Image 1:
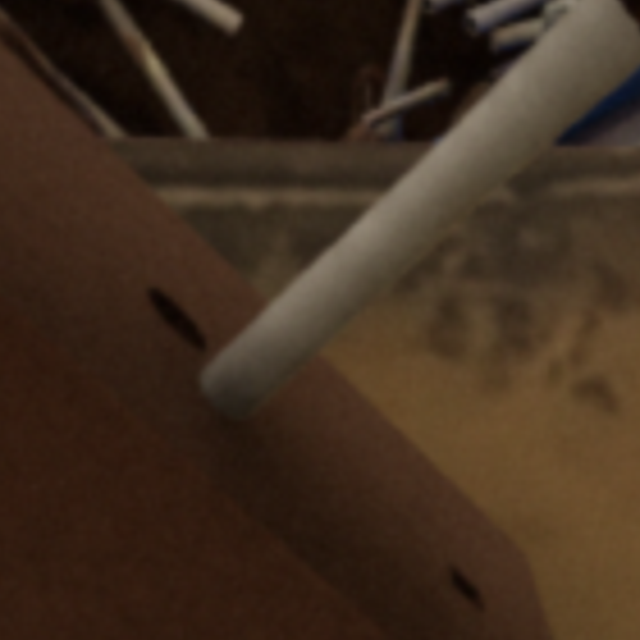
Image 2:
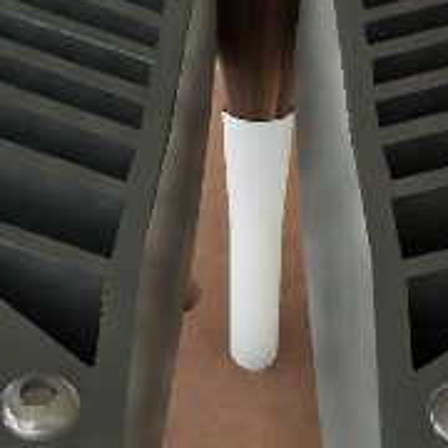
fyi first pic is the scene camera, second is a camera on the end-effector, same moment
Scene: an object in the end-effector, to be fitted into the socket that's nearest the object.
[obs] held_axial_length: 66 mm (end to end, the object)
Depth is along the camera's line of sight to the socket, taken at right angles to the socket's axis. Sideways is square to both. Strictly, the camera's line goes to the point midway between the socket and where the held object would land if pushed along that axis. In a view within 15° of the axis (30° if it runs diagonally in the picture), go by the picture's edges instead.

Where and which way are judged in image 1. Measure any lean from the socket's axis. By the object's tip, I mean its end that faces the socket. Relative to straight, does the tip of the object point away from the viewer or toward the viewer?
away
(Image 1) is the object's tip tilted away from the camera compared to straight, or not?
yes
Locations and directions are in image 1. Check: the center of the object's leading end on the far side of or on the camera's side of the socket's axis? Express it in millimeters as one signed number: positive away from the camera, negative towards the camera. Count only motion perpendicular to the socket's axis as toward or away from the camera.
-9.7
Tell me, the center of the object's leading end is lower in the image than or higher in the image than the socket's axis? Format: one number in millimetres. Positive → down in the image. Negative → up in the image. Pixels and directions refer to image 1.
6.3
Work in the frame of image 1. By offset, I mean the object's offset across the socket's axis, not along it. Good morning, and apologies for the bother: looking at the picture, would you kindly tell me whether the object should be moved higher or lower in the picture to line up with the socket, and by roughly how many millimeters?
Higher, by 6.3 mm
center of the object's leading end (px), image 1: (222, 397)
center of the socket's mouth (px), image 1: (177, 319)
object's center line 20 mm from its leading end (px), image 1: (414, 215)
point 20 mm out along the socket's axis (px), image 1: (364, 142)
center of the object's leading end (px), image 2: (253, 350)
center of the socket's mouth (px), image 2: (170, 293)
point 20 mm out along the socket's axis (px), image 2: (162, 161)
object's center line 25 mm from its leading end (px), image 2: (256, 209)
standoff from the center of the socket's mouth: 1.0 mm
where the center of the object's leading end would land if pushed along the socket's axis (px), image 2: (254, 356)
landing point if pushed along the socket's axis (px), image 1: (212, 406)
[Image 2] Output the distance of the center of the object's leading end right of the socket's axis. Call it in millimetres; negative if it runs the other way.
8.1
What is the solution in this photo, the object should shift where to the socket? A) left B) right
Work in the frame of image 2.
A
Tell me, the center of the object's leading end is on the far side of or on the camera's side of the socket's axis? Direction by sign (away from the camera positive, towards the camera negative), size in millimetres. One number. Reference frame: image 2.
-8.3
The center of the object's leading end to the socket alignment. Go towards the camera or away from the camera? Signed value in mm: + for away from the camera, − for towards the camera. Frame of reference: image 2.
8.3
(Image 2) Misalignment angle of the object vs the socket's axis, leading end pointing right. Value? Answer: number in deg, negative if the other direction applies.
-1
